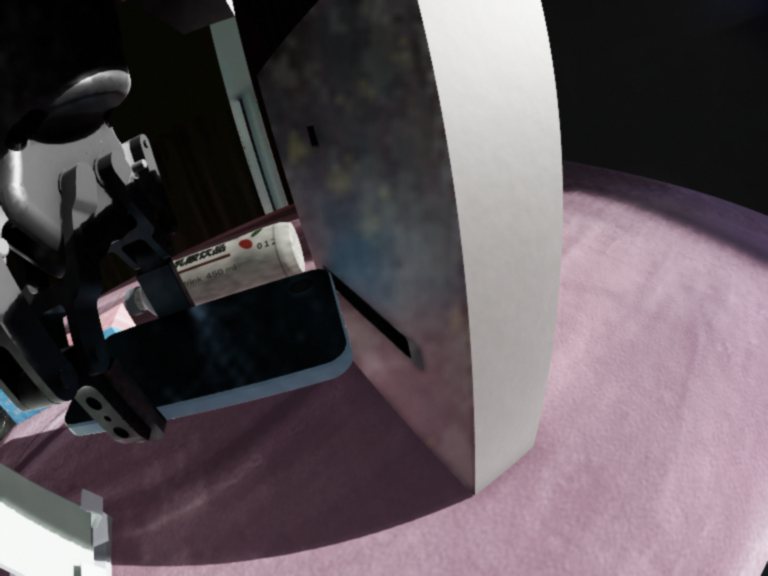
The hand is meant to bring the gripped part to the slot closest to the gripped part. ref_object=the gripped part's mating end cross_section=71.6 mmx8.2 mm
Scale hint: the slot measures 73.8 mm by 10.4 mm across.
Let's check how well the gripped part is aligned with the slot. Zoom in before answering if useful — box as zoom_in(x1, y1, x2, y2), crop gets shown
zoom_in(110, 120, 530, 540)
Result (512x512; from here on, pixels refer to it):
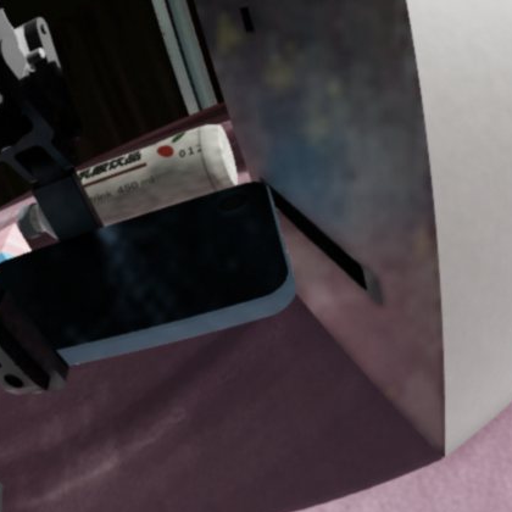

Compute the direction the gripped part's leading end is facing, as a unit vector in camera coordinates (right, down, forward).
[0.95, -0.28, 0.13]

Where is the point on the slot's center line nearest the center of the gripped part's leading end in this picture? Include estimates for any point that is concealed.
[286, 238]

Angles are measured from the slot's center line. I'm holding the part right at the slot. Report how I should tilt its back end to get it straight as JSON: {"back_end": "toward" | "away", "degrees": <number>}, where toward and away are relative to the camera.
{"back_end": "toward", "degrees": 12.3}

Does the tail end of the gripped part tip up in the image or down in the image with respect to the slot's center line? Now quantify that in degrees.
10.0° up

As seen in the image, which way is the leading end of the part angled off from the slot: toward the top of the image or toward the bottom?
bottom

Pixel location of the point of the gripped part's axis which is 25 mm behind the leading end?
[214, 249]

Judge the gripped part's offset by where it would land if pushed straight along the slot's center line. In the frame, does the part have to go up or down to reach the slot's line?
It has to go down in the frame.

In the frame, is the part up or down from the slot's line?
It's up from the line in the frame.

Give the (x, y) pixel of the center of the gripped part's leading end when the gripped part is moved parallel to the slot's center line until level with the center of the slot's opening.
[301, 219]

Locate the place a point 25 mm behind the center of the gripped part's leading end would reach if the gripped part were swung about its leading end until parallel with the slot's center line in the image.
[217, 261]

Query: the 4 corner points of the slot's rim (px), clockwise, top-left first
[265, 182], [361, 266], [367, 292], [271, 203]

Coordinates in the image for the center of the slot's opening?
[306, 228]

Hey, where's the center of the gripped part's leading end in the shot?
[281, 229]

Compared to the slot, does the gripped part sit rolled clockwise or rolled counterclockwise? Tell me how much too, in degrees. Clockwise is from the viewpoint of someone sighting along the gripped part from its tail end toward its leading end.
3.0° clockwise

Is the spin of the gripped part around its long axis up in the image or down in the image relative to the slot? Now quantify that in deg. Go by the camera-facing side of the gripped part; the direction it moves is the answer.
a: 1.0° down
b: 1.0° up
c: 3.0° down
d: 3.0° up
c
